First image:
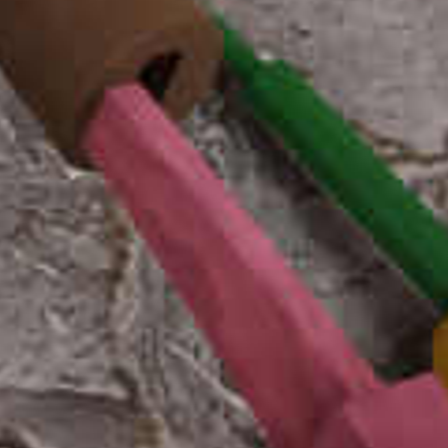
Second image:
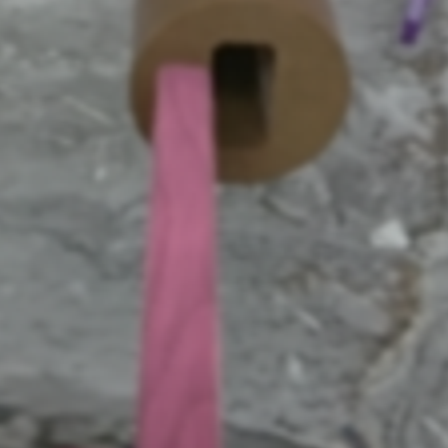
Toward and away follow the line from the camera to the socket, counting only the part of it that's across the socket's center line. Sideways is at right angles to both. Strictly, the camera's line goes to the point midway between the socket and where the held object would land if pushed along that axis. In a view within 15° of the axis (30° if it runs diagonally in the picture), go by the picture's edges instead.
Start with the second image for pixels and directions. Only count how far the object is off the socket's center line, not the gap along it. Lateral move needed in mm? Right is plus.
6.7 mm
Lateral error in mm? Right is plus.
-6.7 mm
